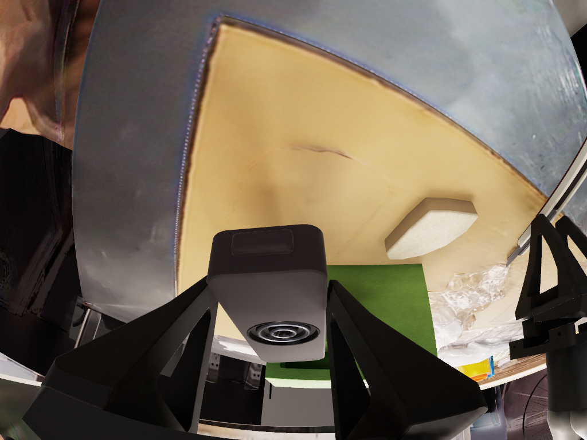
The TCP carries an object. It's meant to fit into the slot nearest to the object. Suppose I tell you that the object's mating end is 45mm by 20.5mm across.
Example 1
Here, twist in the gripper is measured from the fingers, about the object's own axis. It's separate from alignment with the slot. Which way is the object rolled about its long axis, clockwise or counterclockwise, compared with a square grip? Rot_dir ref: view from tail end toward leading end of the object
counterclockwise

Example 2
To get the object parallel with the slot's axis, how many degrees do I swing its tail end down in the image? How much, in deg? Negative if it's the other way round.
1

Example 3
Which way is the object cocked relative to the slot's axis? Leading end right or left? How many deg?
1 deg right

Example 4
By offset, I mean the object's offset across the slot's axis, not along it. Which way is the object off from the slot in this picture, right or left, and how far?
Left, 13.4 mm

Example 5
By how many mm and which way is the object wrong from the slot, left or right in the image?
13.4 mm left

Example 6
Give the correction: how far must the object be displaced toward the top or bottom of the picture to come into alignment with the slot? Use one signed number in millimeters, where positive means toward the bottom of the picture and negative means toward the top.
+3.9 mm

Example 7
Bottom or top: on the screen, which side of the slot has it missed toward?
top

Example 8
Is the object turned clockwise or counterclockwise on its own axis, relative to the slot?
counterclockwise

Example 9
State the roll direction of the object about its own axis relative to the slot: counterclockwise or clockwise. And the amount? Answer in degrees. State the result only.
6 deg counterclockwise

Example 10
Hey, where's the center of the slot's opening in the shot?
(311, 354)

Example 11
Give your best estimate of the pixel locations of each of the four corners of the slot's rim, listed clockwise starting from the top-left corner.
(281, 340), (343, 341), (343, 369), (279, 367)

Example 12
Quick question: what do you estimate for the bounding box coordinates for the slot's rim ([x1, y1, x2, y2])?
[279, 340, 343, 369]

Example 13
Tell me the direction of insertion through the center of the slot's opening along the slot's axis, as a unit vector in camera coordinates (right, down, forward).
[0.07, 0.65, 0.76]

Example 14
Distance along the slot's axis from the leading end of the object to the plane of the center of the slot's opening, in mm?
Unclear from nearly end-on: roughly 0 to 9 mm. A look from the side would settle it.

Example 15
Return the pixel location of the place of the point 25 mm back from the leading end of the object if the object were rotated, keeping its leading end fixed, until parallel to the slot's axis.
(290, 340)

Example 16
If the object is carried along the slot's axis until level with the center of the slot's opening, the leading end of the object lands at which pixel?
(293, 350)

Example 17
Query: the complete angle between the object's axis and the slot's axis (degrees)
1
